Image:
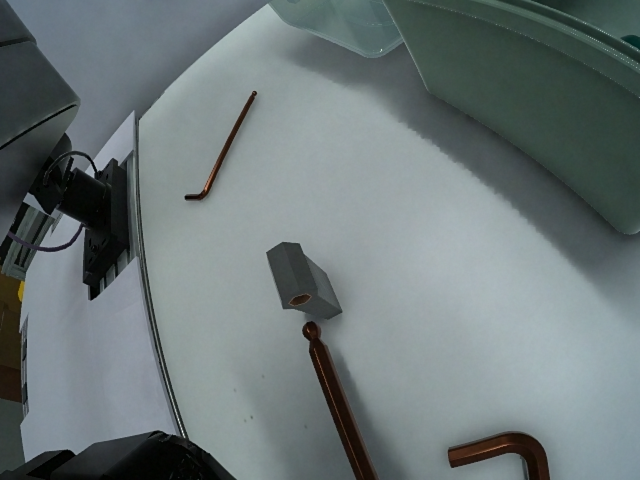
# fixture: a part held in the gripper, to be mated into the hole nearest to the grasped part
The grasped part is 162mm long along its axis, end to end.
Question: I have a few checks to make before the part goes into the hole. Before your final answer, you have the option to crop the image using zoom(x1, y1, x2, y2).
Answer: zoom(260, 280, 370, 390)
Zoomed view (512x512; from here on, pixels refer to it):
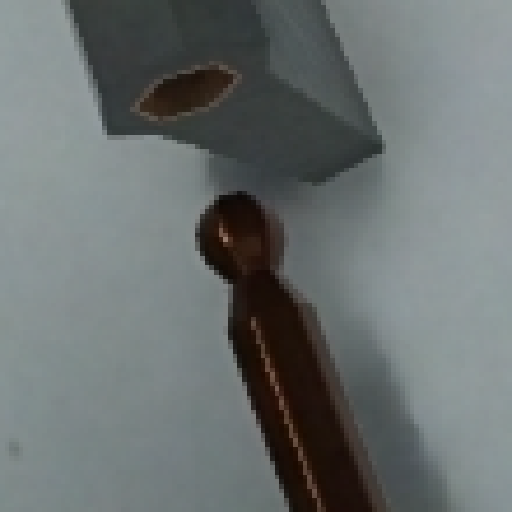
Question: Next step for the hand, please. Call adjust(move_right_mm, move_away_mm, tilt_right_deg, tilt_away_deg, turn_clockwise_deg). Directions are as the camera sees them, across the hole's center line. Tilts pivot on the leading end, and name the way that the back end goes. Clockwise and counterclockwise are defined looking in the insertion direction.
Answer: adjust(-0.2, 0.2, 1, -1, 0)
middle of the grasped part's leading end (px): x=228, y=200
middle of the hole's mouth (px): x=186, y=93
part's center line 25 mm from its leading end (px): x=312, y=438
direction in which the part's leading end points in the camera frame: [-0.32, -0.78, 0.53]
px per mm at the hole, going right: 9.8
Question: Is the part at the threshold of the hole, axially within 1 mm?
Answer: no
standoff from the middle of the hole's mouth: 12.5 mm
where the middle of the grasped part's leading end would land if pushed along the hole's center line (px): x=188, y=91
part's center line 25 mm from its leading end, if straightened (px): x=318, y=435
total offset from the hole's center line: 0.3 mm
